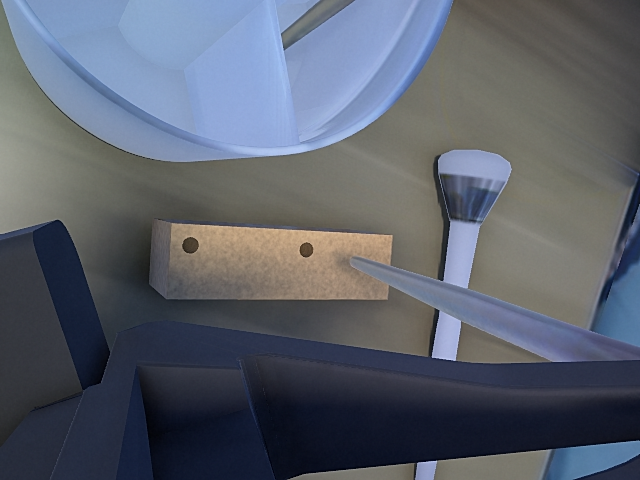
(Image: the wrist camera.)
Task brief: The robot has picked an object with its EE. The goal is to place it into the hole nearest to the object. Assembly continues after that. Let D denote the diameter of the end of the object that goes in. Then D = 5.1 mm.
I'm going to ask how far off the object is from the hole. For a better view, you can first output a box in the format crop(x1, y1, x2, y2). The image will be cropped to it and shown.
crop(250, 180, 400, 330)
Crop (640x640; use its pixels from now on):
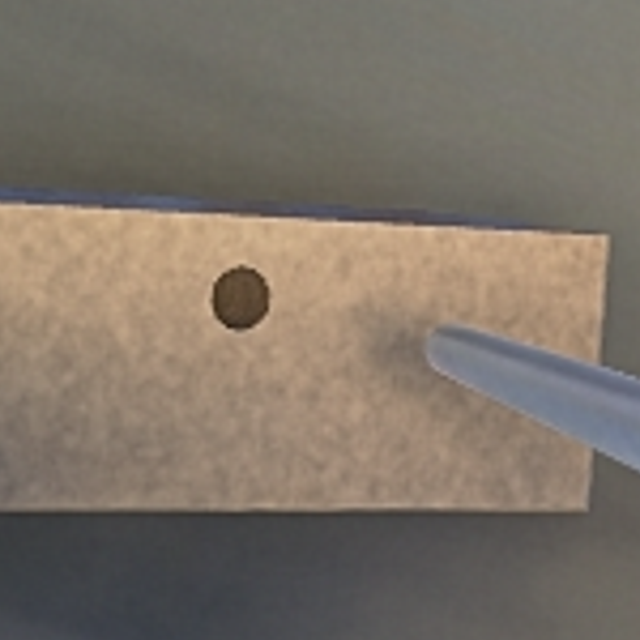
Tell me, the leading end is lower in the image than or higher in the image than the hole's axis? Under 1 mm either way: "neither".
neither
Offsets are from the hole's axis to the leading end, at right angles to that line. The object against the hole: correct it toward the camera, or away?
toward the camera
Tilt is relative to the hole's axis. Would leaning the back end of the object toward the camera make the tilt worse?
Yes
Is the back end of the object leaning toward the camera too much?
Yes
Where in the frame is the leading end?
[441, 345]
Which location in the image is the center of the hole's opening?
[241, 298]
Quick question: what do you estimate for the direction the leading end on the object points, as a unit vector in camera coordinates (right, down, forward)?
[-0.30, -0.11, 0.95]
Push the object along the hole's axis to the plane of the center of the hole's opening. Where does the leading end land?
[271, 307]
